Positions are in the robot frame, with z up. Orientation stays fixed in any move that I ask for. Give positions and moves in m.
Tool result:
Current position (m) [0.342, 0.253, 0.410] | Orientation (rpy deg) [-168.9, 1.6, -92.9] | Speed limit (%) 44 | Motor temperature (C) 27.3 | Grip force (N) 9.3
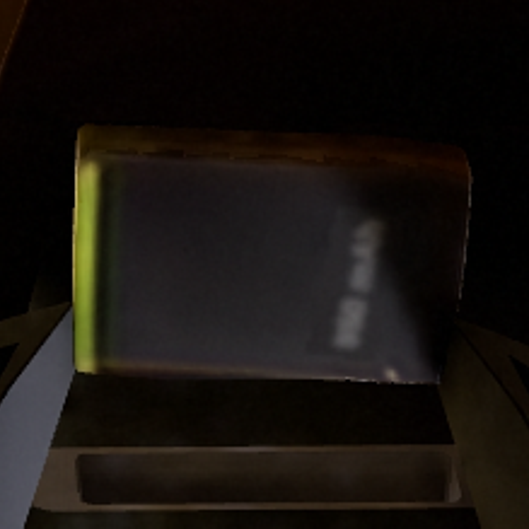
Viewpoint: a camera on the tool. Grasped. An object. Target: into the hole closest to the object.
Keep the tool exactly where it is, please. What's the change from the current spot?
[0.000, 0.000, 0.000]
